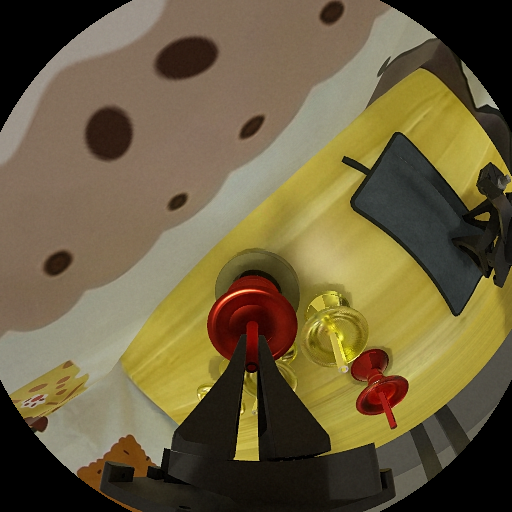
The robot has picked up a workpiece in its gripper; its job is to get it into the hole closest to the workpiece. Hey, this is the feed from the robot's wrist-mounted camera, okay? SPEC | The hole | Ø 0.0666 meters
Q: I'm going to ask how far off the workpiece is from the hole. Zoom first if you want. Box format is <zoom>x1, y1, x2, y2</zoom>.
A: <zoom>140, 210, 340, 410</zoom>
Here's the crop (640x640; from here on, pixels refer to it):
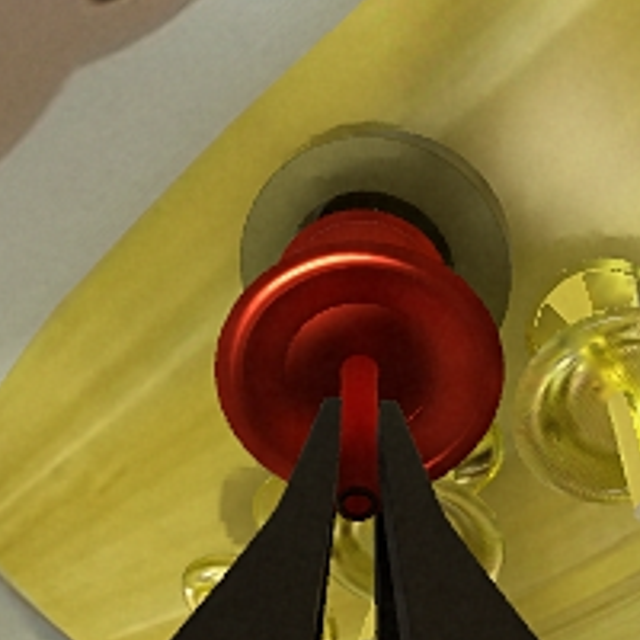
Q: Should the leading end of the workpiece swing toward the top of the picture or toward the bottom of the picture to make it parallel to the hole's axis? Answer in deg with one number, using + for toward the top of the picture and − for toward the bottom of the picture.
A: 1
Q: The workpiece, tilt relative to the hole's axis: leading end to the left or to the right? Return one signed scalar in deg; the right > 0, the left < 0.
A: -14
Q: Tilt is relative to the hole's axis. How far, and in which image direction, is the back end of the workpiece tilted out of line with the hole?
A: 14° to the right
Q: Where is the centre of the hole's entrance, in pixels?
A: (368, 276)
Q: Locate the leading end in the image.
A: (361, 296)
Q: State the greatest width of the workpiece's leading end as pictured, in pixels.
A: 176
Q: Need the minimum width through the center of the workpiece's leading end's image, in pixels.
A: 166
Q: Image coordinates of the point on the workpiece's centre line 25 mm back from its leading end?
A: (360, 318)
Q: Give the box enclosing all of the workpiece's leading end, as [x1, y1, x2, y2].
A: [273, 209, 449, 375]
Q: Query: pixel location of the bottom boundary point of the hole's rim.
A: (368, 356)
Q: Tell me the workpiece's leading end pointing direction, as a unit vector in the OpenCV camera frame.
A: [-0.01, -0.06, 1.00]
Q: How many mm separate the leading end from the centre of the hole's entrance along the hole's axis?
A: Can't tell exactly from this far: about 0 to 17 mm. A closer look would settle it.
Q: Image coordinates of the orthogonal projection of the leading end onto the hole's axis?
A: (359, 286)
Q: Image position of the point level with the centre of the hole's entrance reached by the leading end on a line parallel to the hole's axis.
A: (369, 286)
